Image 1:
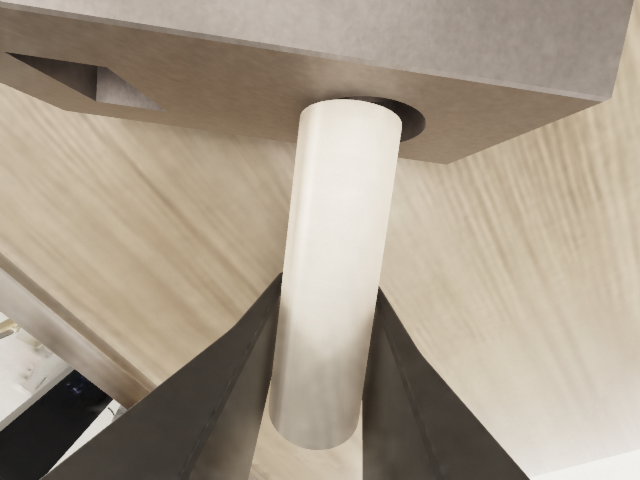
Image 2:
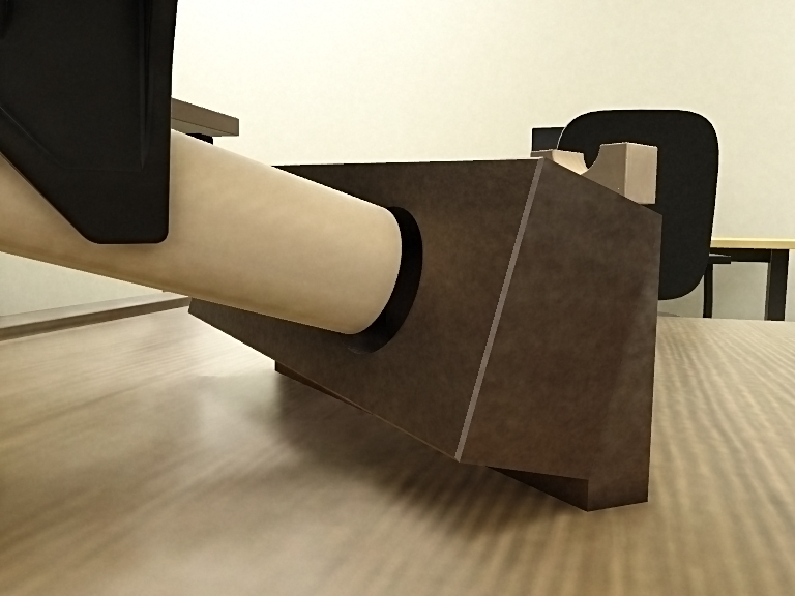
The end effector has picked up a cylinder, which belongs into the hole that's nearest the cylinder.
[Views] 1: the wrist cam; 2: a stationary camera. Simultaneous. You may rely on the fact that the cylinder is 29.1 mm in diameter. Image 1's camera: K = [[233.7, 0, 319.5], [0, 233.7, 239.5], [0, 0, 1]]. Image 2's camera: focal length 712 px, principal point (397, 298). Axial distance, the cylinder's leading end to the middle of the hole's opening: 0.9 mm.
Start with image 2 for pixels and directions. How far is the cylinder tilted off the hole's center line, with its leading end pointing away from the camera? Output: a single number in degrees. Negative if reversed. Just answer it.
0
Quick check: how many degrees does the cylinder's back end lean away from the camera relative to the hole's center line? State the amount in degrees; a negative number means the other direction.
0
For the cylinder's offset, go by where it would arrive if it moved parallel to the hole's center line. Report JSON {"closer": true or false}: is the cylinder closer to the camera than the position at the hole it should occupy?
{"closer": false}
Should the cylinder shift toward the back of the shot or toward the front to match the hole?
Toward the front
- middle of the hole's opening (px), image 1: (366, 126)
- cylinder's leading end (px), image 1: (349, 125)
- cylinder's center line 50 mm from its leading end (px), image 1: (328, 291)
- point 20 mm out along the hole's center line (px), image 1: (356, 193)
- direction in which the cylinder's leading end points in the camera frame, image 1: [0.12, -0.99, -0.09]
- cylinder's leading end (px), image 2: (361, 270)
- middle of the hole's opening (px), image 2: (375, 279)
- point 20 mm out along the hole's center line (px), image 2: (293, 255)
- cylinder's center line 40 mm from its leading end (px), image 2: (188, 217)
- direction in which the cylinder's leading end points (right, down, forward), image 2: [0.79, 0.23, 0.56]
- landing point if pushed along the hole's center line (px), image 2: (365, 271)
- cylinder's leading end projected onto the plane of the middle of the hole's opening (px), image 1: (350, 121)
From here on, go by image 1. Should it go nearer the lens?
No
